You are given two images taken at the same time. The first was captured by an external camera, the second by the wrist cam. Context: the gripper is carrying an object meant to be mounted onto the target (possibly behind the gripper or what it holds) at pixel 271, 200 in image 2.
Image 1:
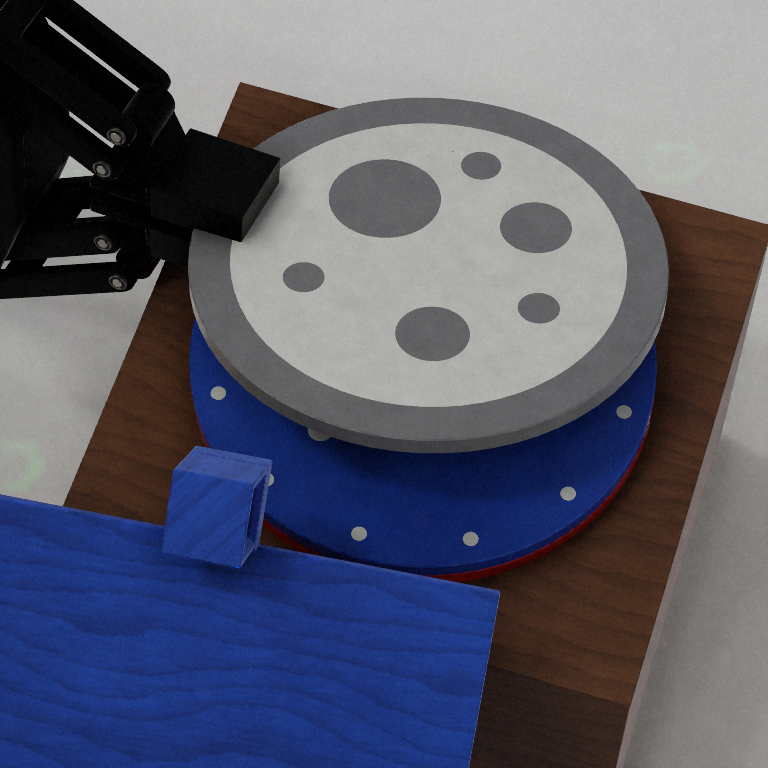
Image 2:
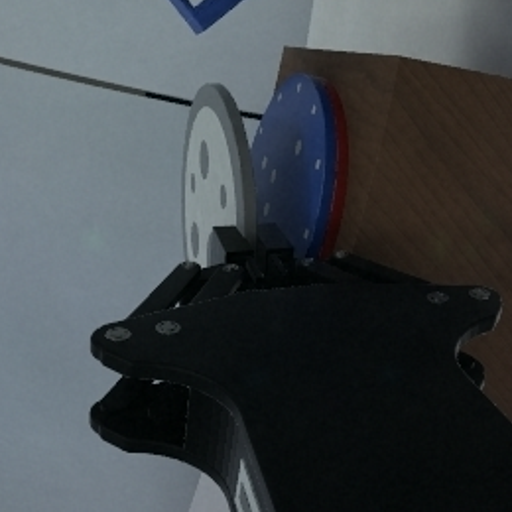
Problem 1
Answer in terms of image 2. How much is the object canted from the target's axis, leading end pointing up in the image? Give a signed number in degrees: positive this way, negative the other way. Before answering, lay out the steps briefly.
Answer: Leading end at (218, 214)
10 mm back along its center line: (189, 216)
If it were straight, that would be at (190, 209)
The difference has a component of 6.5 px down in the image
At about 2.88 px/mm, that's 6.5 / 2.88 = 2.3 mm
Its rear end leans asin(2.3 / 10) = 13° that way, so its leading end points up in the image
Answer: 13
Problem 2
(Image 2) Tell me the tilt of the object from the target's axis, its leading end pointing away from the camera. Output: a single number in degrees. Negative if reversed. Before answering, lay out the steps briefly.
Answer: If it were straight, the object would be seen about 76° from end-on
It's seen about 76° from end-on
Its rear end leans 76 - 76 = 0°
Answer: 0
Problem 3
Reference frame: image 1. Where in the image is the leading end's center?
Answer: (428, 273)
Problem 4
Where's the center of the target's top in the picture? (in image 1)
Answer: (423, 355)
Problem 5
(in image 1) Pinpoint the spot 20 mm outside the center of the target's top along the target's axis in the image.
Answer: (425, 303)
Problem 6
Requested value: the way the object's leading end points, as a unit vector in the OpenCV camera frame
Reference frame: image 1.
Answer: [-0.01, 0.67, 0.74]
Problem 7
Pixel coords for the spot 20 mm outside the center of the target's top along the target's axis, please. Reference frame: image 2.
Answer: (217, 191)
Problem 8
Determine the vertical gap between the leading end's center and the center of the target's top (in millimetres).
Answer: 18.0 mm
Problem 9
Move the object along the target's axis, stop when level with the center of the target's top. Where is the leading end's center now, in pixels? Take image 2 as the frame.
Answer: (267, 222)
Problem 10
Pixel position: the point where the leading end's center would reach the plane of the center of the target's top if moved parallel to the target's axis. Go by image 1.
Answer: (425, 320)
